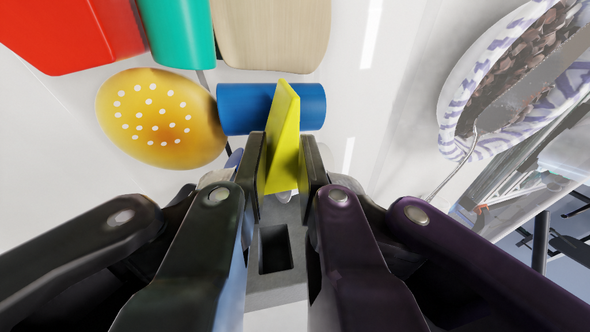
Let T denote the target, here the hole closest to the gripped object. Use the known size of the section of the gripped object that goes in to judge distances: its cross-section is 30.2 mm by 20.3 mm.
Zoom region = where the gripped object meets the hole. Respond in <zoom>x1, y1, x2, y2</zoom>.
<zoom>120, 2, 450, 332</zoom>
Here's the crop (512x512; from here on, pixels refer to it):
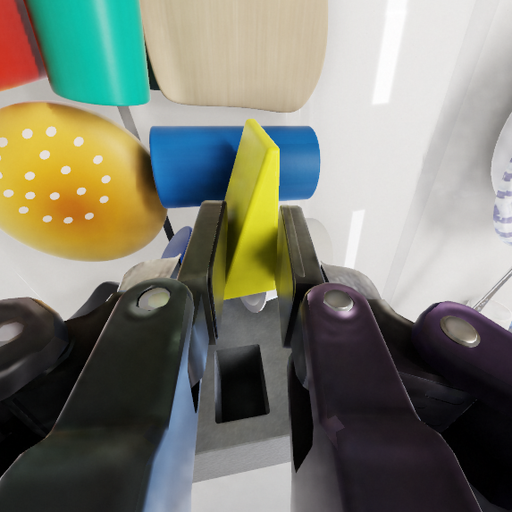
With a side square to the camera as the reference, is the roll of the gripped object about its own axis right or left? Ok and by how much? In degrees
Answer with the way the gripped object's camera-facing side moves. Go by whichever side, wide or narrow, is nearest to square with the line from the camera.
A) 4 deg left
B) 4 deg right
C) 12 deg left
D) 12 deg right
B
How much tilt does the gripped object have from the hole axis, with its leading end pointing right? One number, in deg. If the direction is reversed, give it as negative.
2
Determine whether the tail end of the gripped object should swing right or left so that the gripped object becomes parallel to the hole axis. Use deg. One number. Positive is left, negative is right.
-2
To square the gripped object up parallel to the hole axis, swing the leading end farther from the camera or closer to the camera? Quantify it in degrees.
0 deg
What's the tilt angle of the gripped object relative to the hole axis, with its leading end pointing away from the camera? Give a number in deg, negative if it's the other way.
0
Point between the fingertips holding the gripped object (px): (248, 230)
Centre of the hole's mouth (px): (239, 379)
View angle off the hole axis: 26 deg
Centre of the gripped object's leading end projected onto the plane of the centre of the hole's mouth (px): (247, 340)
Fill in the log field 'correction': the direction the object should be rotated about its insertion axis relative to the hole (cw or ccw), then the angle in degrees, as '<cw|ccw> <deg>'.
cw 4
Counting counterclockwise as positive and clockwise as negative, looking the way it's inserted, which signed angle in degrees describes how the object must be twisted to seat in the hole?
-4°
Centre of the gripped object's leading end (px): (241, 267)
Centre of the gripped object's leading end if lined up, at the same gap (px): (230, 306)
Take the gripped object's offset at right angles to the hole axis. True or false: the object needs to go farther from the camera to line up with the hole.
False
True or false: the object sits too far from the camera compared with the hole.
True
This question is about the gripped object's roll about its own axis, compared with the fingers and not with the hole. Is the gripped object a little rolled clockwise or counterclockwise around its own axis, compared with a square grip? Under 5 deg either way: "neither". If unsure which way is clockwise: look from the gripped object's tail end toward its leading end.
Counterclockwise
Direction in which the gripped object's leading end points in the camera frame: [0.01, 0.77, 0.64]
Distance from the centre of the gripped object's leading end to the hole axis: 19.0 mm
